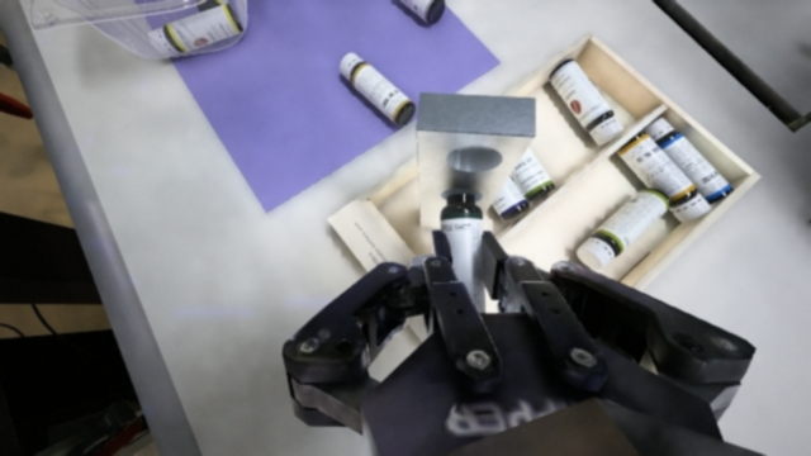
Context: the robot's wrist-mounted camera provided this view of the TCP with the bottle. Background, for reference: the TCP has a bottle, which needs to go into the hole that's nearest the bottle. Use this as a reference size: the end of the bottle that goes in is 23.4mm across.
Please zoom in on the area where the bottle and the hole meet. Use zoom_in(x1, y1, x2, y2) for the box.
zoom_in(390, 170, 530, 310)
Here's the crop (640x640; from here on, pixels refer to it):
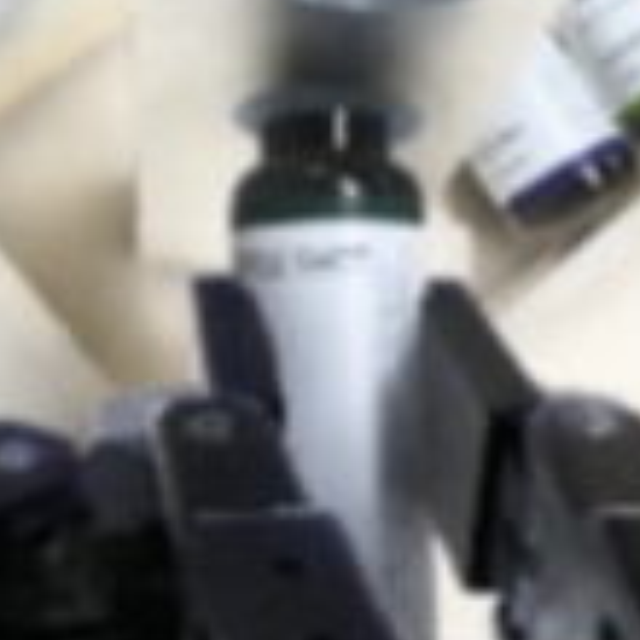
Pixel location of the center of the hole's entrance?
(327, 120)
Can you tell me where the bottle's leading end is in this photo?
(323, 123)
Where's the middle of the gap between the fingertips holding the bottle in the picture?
(318, 342)
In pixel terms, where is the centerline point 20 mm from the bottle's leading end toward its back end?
(326, 282)
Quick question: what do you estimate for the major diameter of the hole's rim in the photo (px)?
193
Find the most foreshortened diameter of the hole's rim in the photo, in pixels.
68
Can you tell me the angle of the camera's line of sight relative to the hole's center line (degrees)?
69
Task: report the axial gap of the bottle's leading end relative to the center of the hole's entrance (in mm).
1.7
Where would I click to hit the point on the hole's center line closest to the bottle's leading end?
(326, 133)
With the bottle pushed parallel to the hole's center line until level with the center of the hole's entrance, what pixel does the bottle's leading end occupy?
(323, 111)
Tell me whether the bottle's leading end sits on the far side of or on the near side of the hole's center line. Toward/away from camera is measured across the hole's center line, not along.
near side
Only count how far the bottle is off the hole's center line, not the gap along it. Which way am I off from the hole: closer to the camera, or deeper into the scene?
Closer to the camera.
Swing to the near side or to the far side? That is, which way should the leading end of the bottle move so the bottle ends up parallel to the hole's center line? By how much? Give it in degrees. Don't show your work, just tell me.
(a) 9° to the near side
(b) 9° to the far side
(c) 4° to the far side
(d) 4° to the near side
b
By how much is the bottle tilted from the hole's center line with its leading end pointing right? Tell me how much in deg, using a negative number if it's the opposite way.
-5
